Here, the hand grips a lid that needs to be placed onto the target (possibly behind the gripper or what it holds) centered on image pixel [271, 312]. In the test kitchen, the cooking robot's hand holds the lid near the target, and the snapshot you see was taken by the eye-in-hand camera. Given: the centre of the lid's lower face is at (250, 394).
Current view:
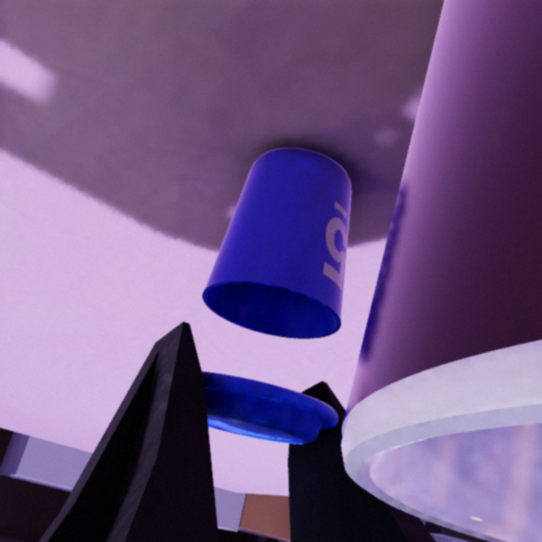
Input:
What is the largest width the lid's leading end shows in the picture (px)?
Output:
182

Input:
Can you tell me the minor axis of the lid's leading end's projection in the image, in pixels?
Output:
29

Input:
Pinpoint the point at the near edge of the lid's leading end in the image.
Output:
(253, 378)

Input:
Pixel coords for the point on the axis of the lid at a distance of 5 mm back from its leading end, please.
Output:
(244, 418)

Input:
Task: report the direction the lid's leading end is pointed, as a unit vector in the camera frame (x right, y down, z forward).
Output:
[0.21, -0.92, 0.35]

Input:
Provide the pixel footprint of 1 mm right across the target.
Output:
4.6

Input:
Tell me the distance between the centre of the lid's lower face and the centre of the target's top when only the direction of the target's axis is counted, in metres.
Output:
0.018

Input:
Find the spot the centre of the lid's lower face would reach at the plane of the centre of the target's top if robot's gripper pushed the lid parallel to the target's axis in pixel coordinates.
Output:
(267, 317)

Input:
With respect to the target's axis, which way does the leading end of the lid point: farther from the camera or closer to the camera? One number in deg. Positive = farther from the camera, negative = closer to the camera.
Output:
-3.9

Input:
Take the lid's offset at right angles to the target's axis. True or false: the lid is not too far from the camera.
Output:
False
